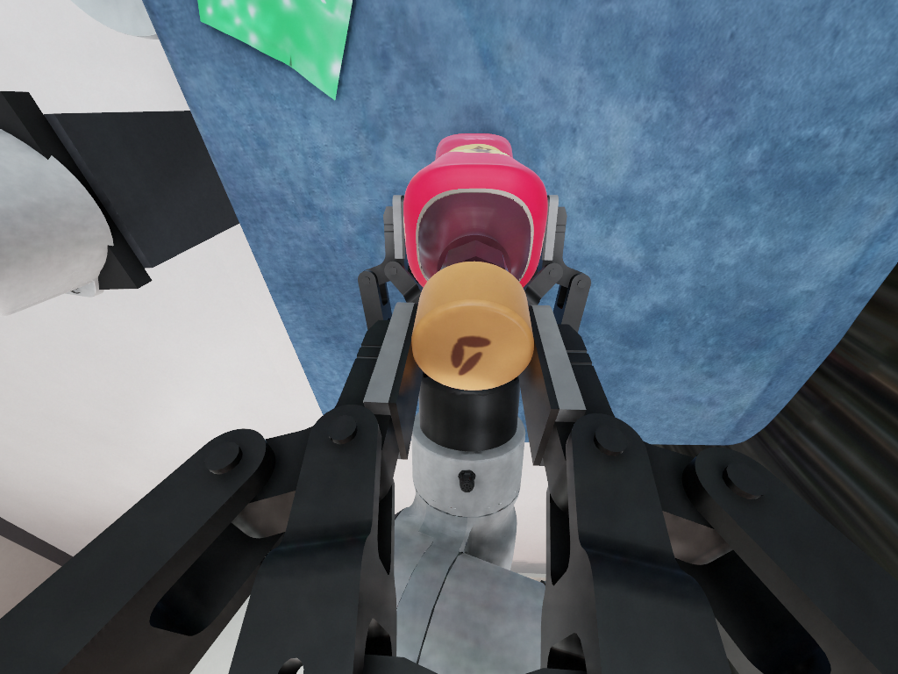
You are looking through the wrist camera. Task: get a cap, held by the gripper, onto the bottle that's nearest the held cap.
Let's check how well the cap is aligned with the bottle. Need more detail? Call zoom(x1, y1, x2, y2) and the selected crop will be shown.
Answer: zoom(380, 190, 550, 360)
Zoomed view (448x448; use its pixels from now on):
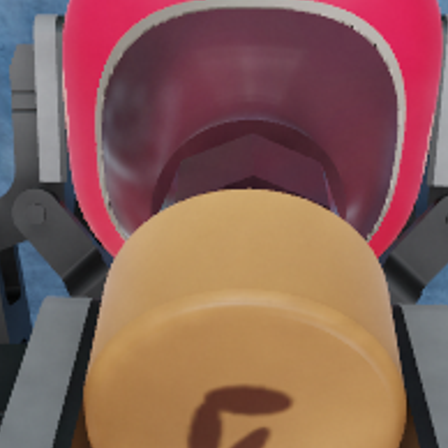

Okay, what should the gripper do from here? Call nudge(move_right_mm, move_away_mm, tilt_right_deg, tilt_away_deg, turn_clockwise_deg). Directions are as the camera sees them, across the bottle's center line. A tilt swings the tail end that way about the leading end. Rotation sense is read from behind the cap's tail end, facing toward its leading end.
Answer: nudge(0.5, 2.1, 1, -6, 0)

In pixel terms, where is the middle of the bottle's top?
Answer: [248, 275]

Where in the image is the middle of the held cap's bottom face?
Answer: [244, 314]

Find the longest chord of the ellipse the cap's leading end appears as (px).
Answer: 285 px

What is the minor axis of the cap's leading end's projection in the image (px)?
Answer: 228 px

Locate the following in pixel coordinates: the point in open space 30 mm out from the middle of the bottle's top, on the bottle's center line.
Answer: [250, 431]

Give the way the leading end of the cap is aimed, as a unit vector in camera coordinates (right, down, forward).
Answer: [0.07, -0.67, 0.74]

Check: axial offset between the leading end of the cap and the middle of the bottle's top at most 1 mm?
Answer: no

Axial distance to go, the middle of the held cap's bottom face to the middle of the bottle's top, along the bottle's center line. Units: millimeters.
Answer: 13 mm

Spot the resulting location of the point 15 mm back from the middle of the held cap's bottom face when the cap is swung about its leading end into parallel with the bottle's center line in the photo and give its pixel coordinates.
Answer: [244, 397]

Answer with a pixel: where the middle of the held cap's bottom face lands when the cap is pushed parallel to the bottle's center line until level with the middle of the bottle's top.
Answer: [243, 259]
